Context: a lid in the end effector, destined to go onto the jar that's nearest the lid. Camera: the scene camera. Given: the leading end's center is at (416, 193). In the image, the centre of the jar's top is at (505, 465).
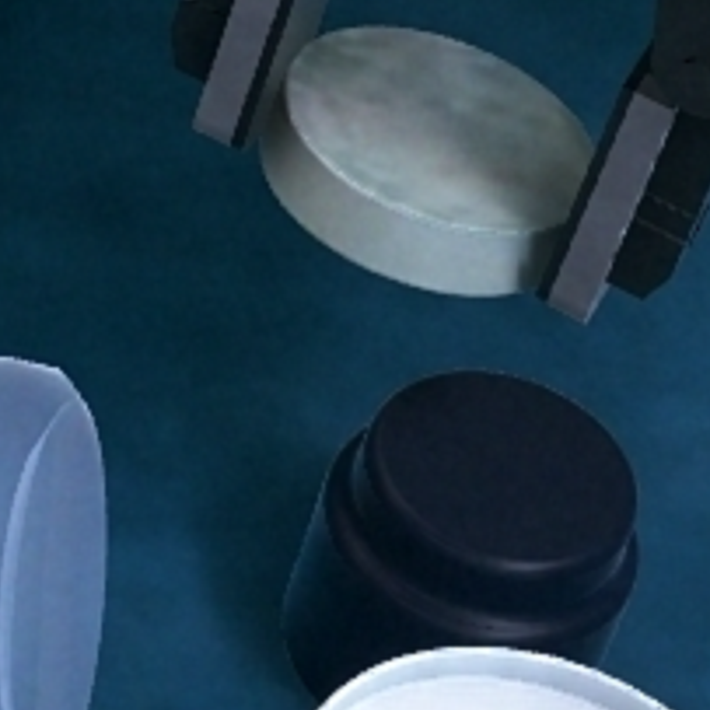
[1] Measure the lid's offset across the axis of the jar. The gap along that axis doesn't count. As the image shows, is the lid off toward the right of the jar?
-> No
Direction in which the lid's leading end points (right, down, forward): [-0.32, 0.75, 0.58]
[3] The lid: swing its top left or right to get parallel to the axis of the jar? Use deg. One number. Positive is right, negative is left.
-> -2
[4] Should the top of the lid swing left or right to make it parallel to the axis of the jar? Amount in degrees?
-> Left, 2°
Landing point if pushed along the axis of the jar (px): (355, 363)
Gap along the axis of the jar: 29.3 mm
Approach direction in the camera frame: [-0.26, 0.68, 0.69]
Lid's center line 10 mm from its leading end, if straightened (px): (437, 133)
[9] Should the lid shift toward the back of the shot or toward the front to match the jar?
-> Toward the front
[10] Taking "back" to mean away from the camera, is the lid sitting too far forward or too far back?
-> too far back
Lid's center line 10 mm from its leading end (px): (443, 128)
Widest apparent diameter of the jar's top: 279 px
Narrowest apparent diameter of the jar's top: 189 px
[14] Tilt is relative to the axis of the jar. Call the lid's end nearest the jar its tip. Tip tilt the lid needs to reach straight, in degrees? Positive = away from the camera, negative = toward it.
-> +8°
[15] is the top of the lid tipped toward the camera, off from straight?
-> no
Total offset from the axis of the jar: 23.0 mm
